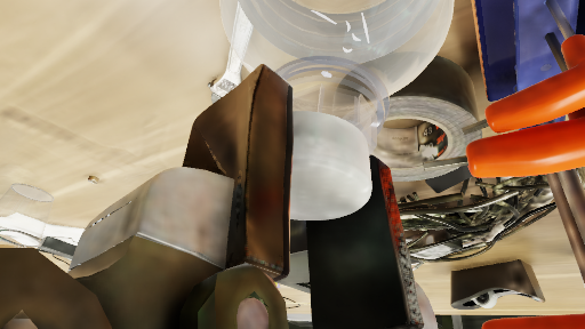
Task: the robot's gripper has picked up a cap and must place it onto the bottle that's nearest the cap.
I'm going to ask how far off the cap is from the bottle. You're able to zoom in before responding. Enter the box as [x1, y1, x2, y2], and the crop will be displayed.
[200, 10, 450, 260]
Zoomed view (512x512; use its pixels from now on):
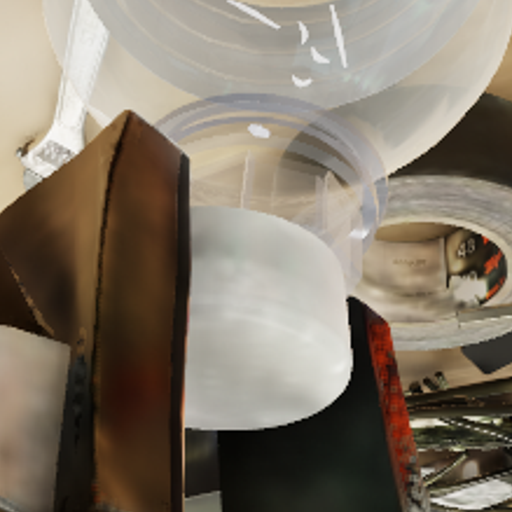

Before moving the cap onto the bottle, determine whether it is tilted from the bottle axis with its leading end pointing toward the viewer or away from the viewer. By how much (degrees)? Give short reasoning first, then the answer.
If it were straight, the cap would be seen about 56° from end-on
It's seen about 56° from end-on
Its tail end leans 56 - 56 = 0°
So: 0 deg

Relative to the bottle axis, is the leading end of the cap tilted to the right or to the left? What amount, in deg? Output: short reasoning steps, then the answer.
Leading end at (214, 286)
10 mm back along its center line: (208, 371)
If it were straight, that would be at (203, 370)
The difference has a component of 4.7 px to the right
At about 10.16 px/mm, that's 4.7 / 10.16 = 0.5 mm
Its tail end leans asin(0.5 / 10) = 3° that way, so its leading end points to the left
So: left, 3 deg
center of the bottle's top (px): (255, 278)
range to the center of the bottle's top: 8.1 cm
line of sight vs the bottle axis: 55 deg
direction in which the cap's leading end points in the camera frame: [0.08, -0.85, 0.52]
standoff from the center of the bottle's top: 1.8 mm
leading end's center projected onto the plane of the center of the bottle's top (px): (216, 273)
